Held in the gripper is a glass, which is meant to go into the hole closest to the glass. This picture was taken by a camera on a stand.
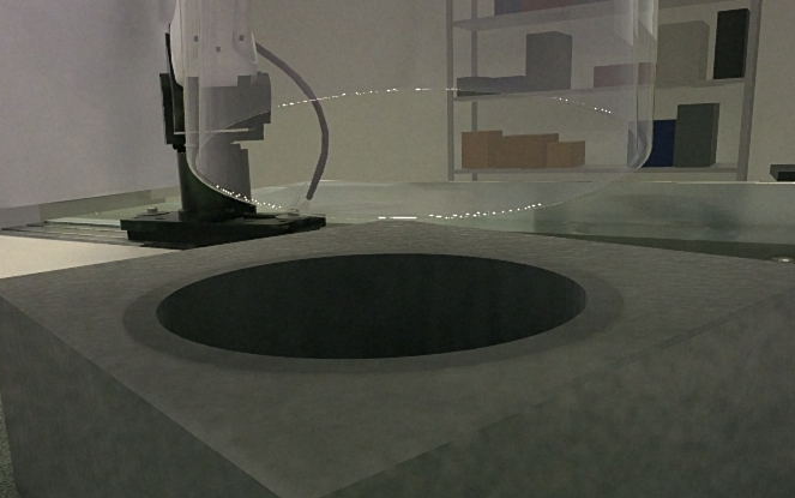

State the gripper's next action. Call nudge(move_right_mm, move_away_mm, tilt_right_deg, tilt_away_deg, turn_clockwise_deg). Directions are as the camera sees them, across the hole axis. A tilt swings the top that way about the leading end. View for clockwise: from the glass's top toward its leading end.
nudge(-9.2, 3.4, 0, 15, 0)

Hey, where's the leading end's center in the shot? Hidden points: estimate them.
[411, 138]

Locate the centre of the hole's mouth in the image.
[368, 291]

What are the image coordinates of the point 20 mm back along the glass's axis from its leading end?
[410, 25]

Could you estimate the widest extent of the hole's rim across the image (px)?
430 px

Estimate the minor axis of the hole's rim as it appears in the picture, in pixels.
105 px

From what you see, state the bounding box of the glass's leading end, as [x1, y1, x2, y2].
[188, 90, 651, 223]

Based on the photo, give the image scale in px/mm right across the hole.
4.9

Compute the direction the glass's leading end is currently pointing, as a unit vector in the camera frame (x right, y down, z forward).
[0.05, 0.88, 0.46]

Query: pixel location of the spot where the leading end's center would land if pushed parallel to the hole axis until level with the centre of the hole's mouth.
[414, 293]
